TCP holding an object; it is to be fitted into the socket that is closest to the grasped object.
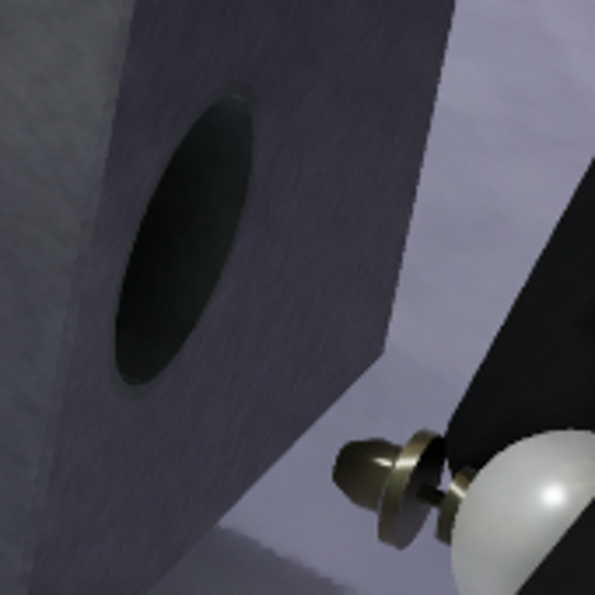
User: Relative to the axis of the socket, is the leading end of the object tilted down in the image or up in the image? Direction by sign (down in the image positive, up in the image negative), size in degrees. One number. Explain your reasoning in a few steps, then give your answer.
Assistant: Leading end at (338, 460)
10 mm back along its center line: (504, 524)
If it were straight, that would be at (504, 525)
The difference has a component of 0.7 px up in the image
At about 18.48 px/mm, that's 0.7 / 18.48 = 0.0 mm
Its tail end leans asin(0.0 / 10) = 0° that way
Answer: 0
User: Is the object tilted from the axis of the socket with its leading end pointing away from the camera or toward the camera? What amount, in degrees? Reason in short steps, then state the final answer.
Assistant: If it were straight, the object would be seen about 75° from end-on
It's seen about 74° from end-on
Its tail end leans 75 - 74 = 1° toward the camera, so its leading end points away from the camera
Answer: away, 1 degree
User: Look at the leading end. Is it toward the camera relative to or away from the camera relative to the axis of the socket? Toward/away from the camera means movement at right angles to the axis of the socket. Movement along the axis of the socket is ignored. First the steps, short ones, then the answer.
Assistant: Leading end at (338, 460), socket at (185, 240)
Gap along the axis ≈ 11.2 mm
Pushed straight in, it lands at (157, 390)
Its miss has a component of 27.2 px away from the camera
Scale that way ≈ 5.39 px/mm
Offset = 27.2 / 5.39 = 5.0 mm
Answer: away
